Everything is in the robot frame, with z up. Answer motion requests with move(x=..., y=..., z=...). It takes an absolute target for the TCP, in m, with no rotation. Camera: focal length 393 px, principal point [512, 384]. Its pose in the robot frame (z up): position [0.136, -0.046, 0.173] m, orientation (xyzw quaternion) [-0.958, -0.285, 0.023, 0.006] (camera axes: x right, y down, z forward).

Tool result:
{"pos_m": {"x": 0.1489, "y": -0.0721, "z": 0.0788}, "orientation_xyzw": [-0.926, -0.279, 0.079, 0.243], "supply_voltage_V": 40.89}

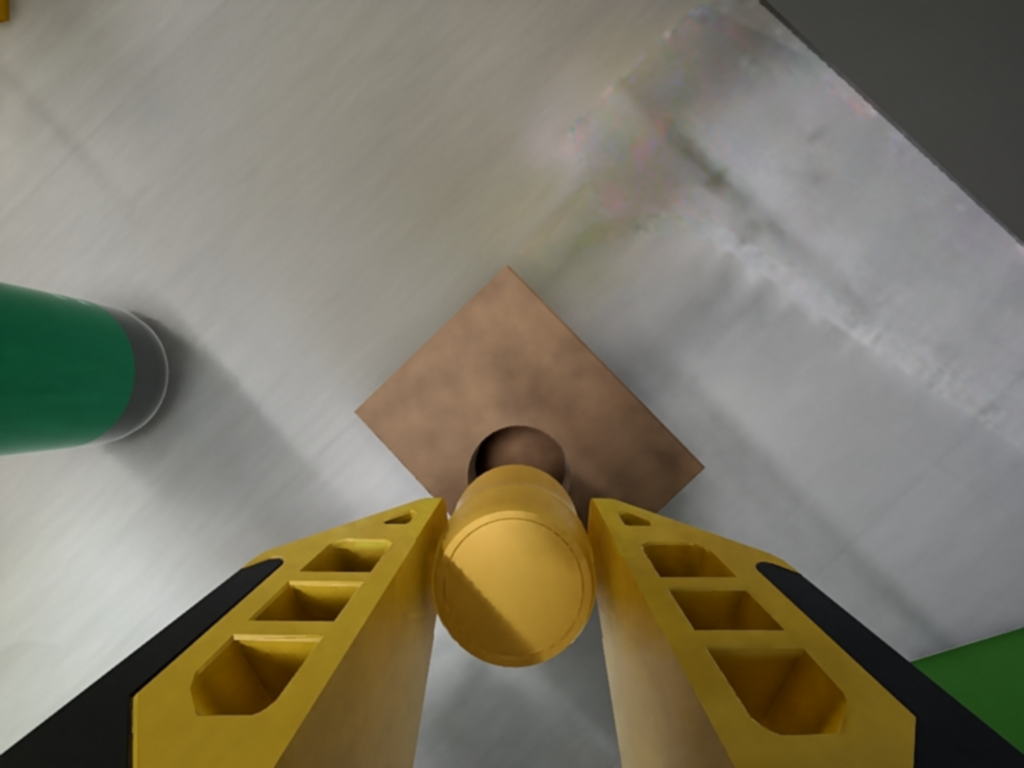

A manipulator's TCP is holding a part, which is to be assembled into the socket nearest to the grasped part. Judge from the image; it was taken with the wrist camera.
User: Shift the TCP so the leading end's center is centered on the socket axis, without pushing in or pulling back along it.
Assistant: move(x=0.1457, y=-0.0668, z=0.0788)
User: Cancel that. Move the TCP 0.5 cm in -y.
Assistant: move(x=0.1489, y=-0.0771, z=0.0788)
